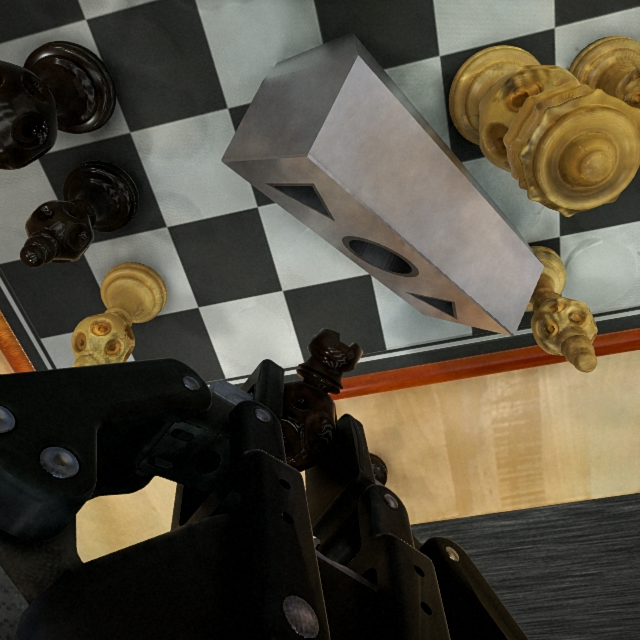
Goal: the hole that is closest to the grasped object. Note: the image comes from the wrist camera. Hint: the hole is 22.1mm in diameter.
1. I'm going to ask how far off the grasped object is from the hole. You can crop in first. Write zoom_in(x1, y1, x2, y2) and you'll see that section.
zoom_in(180, 210, 500, 530)
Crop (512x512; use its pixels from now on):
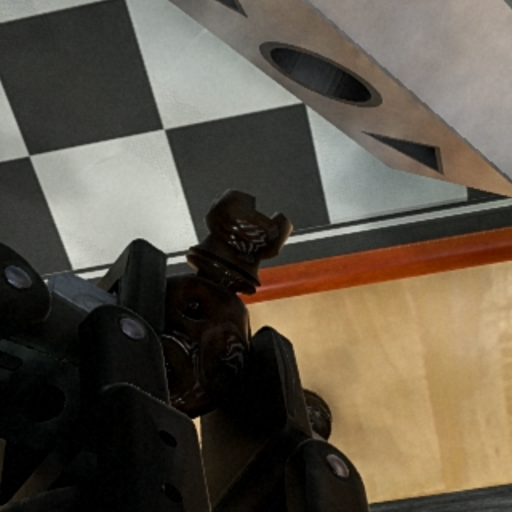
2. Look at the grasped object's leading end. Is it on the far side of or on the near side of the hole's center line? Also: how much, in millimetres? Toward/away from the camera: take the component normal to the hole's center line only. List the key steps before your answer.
Leading end at [256, 207], hole at [319, 75]
Gap along the axis ≈ 29.5 mm
Pushed straight in, it lands at [318, 76]
Its miss has a component of 0.7 px to the far side
Scale that way ≈ 1.36 px/mm
Offset = 0.7 / 1.36 = 0.5 mm
=> Far side, 0.5 mm
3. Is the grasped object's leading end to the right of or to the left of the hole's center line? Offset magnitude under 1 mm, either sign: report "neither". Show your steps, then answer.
Leading end at [256, 207], hole at [319, 75]
Gap along the axis ≈ 29.5 mm
Pushed straight in, it lands at [318, 76]
Its miss has a component of 0.7 px left
Scale that way ≈ 4.99 px/mm
Offset = 0.7 / 4.99 = 0.1 mm
=> neither
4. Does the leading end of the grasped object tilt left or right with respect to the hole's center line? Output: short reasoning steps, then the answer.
Leading end at [256, 207]
30 mm back along its center line: [186, 345]
If it were straight, that would be at [189, 347]
The difference has a component of 4.4 px left
At about 5.27 px/mm, that's 4.4 / 5.27 = 0.8 mm
Its rear end leans asin(0.8 / 30) = 2° that way, so its leading end points right
=> Right
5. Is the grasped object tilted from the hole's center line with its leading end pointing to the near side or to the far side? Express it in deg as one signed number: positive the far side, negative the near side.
+9
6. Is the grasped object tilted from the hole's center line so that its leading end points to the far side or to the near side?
Far side
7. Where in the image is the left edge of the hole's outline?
[269, 52]
